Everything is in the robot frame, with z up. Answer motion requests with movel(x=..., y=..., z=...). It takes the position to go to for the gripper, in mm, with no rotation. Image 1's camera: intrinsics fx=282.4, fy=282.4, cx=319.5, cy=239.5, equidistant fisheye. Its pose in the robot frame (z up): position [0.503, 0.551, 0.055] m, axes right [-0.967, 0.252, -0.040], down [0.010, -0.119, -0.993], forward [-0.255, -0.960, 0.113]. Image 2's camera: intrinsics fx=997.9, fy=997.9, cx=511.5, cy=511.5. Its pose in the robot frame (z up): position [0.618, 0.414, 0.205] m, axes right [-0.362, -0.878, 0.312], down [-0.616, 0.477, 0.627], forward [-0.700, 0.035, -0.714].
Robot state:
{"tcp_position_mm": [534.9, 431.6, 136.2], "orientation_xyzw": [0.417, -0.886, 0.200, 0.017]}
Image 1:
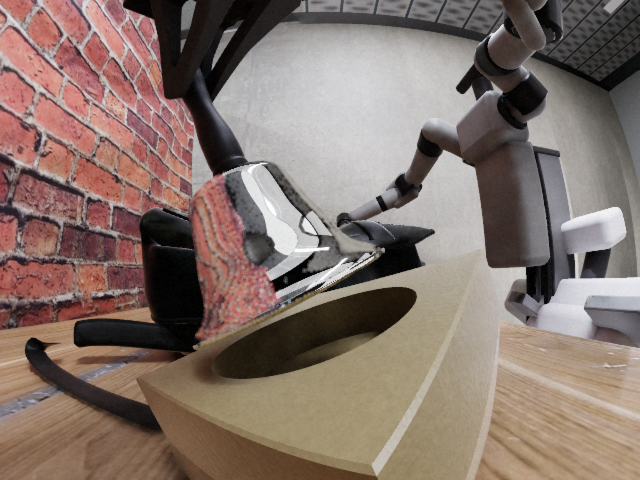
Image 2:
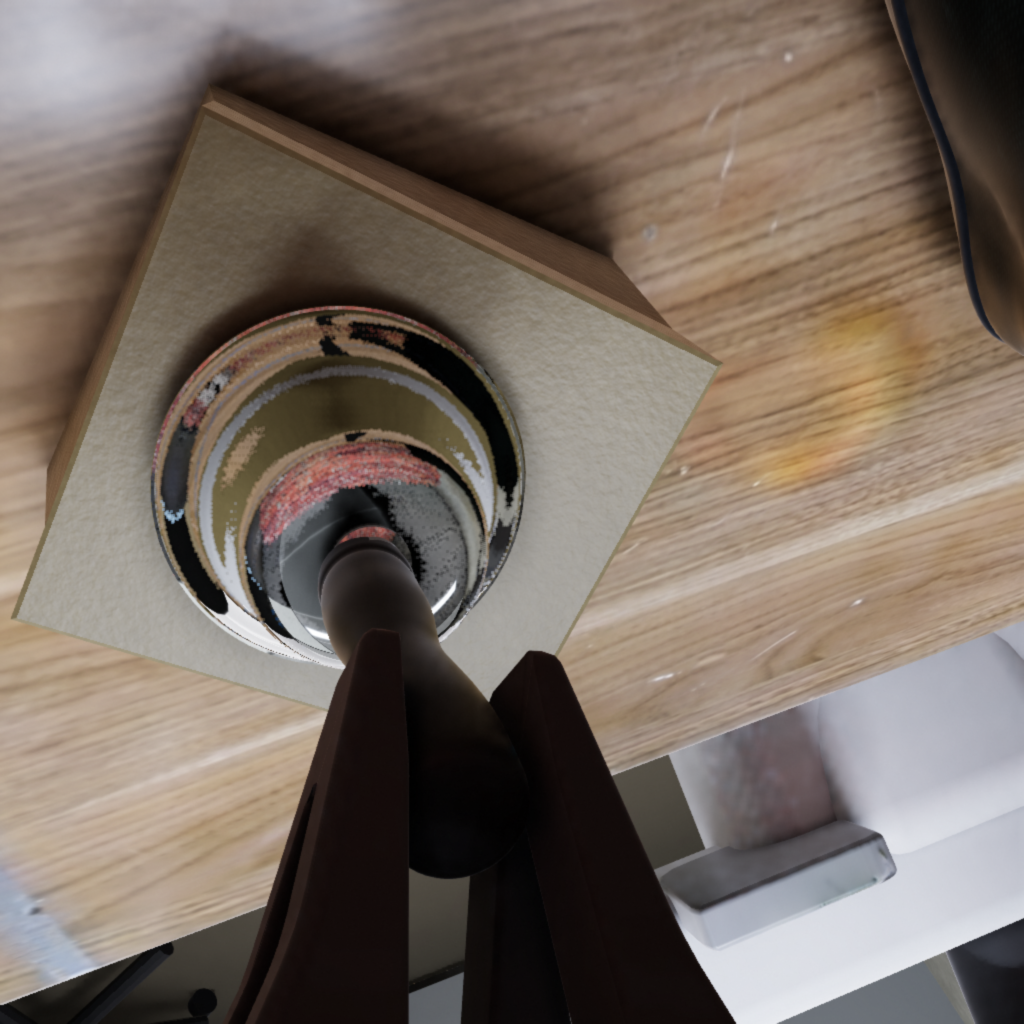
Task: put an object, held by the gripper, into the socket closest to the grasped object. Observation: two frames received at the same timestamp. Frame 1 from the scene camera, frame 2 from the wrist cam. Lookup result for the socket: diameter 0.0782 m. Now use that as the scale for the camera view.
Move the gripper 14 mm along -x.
movel(x=520.9, y=431.6, z=136.2)
